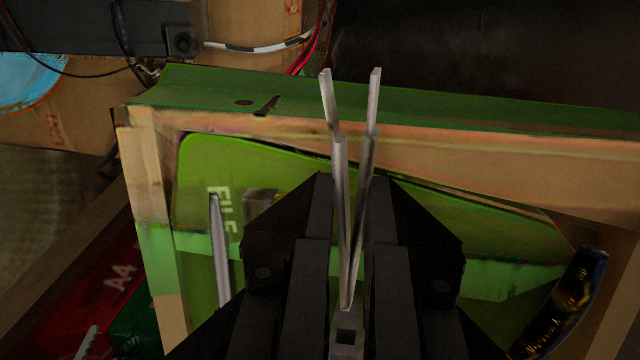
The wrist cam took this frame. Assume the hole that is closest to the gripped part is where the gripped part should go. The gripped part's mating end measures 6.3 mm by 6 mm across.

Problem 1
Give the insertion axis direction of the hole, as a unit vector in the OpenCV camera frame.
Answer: [0.00, 0.89, 0.45]
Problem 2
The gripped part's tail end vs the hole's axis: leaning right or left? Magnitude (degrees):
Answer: right, 1 deg
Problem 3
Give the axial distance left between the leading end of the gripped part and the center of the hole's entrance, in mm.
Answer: 19.1 mm
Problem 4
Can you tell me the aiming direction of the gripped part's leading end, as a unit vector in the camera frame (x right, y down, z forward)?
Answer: [0.00, 0.82, 0.57]
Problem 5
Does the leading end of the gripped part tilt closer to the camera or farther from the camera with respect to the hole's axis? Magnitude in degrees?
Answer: farther, 8 deg
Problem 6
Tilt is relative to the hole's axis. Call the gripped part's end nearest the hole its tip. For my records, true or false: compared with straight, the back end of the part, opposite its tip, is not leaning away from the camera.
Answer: True
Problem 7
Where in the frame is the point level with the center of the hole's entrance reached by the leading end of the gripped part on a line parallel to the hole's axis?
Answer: [345, 339]
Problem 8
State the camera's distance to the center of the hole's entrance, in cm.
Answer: 19.5 cm
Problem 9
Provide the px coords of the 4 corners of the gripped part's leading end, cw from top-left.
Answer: [343, 299], [352, 301], [349, 312], [339, 310]
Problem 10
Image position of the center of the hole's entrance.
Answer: [345, 336]
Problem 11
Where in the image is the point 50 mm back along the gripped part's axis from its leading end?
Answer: [351, 211]
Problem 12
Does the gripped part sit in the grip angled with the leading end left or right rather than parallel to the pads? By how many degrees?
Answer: right, 2 deg
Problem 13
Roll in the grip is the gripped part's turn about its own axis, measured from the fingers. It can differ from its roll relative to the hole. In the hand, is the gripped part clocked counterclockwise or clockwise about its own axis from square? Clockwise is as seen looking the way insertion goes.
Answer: clockwise
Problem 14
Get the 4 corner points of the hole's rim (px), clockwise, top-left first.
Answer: [336, 328], [356, 330], [354, 345], [334, 343]
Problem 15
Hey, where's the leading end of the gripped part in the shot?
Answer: [346, 305]
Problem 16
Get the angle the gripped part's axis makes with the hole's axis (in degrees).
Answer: 8 deg
